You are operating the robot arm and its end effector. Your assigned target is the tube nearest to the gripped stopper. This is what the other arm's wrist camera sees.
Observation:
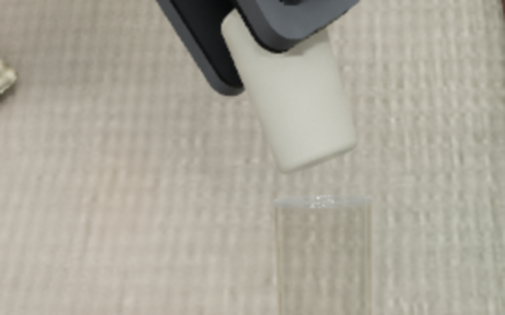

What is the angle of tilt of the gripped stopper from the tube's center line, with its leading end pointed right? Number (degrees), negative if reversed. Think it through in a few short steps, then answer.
Leading end at (320, 161)
20 mm back along its center line: (285, 60)
If it were straight, that would be at (317, 51)
The difference has a component of 32.6 px left
At about 5.28 px/mm, that's 32.6 / 5.28 = 6.2 mm
Its tail end leans asin(6.2 / 20) = 18° that way, so its leading end points right
Final answer: +18
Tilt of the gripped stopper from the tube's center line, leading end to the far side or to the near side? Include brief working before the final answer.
If it were straight, the gripped stopper would be seen about 89° from end-on
It's seen about 94° from end-on
Its tail end leans 94 - 89 = 5° to the far side, so its leading end points to the near side
Final answer: Near side
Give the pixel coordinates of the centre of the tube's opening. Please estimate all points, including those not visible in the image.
(322, 198)
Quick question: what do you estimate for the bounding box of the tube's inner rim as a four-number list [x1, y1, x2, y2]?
[278, 194, 365, 201]
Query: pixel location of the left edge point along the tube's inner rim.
(278, 199)
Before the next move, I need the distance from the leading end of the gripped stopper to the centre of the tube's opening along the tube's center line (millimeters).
7.0 mm
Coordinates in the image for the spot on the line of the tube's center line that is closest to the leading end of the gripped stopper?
(321, 161)
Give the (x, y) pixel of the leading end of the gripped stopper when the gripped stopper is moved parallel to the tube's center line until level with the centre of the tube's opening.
(320, 198)
